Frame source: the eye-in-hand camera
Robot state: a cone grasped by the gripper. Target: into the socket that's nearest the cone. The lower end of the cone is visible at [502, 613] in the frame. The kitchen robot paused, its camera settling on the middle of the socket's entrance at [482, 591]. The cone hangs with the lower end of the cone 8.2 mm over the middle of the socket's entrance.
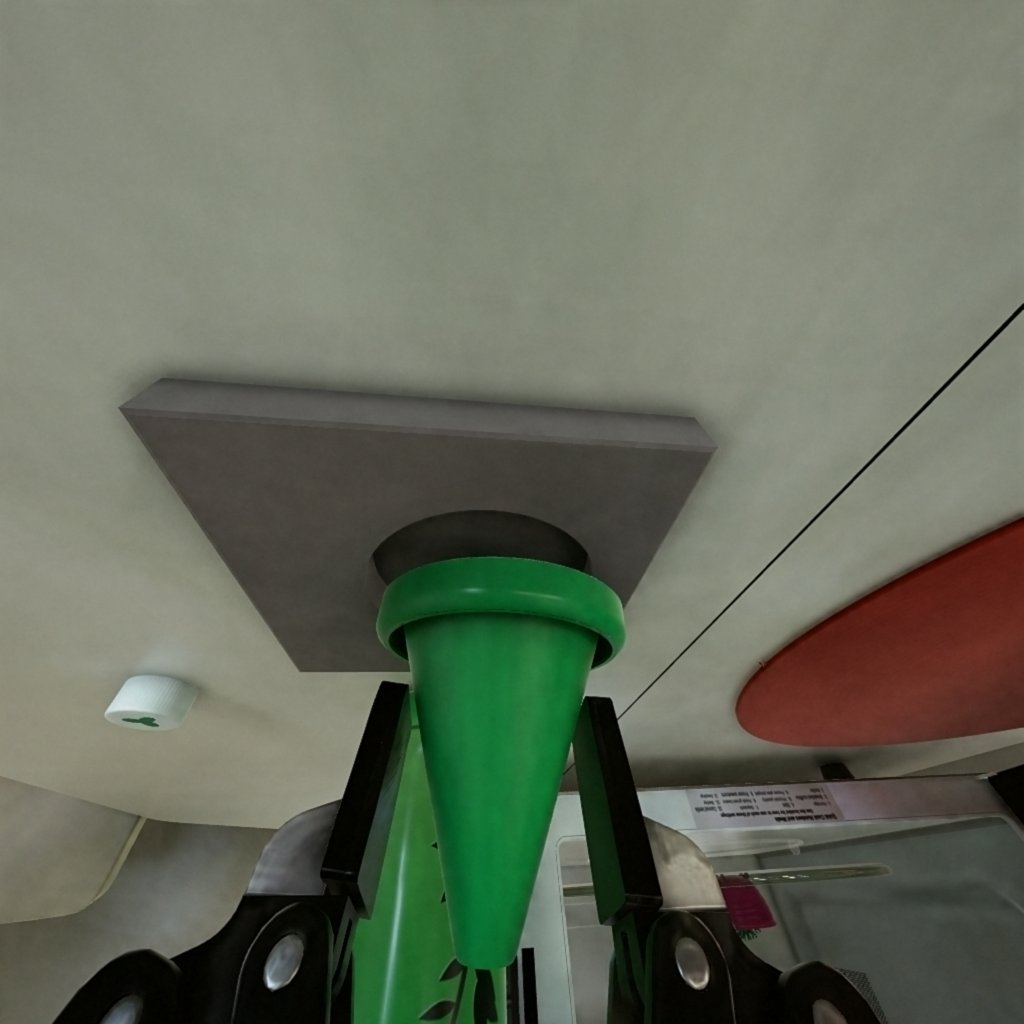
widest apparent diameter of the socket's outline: 230 px
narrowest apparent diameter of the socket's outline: 134 px
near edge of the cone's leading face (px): [503, 555]
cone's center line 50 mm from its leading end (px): [491, 832]
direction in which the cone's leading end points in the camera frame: [0.03, -0.80, 0.60]
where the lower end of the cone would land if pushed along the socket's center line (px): [501, 590]

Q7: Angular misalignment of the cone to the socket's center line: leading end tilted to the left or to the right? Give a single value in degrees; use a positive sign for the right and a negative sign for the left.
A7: 4

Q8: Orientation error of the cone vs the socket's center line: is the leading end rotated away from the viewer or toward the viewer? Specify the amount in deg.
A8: toward, 10°
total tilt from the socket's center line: 11°
